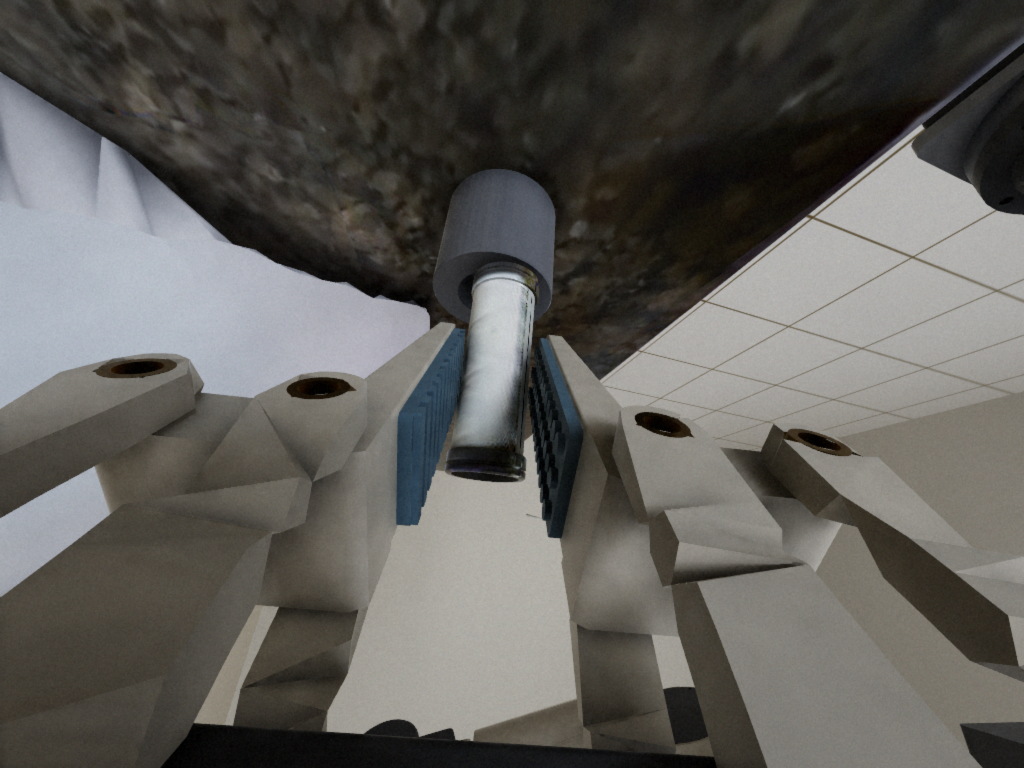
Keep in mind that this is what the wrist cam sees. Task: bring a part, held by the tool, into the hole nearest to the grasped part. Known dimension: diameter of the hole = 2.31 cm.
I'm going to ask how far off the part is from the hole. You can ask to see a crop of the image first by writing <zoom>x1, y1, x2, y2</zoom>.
<zoom>300, 90, 750, 540</zoom>
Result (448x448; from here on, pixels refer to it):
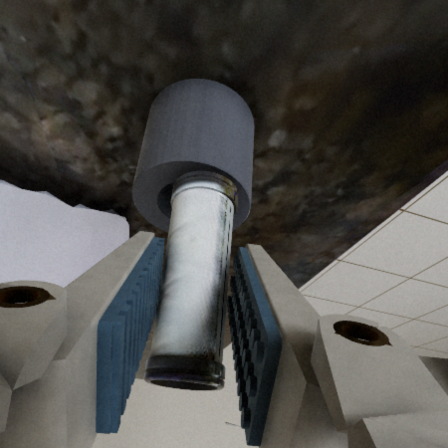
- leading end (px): (205, 191)
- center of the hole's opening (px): (191, 205)
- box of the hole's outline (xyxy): [157, 180, 225, 225]
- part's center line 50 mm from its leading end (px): (188, 351)
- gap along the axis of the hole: 2.4 mm
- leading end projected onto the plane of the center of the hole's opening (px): (206, 185)
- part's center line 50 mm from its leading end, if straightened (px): (187, 348)
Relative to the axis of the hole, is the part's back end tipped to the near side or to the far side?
far side
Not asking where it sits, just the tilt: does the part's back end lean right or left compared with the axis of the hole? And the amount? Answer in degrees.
0°
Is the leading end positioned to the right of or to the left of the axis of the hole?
right
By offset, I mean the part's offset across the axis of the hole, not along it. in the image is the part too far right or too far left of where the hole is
too far right
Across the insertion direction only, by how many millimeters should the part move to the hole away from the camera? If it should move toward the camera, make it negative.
+10.3 mm
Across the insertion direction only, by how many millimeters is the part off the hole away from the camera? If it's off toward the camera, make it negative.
-10.3 mm
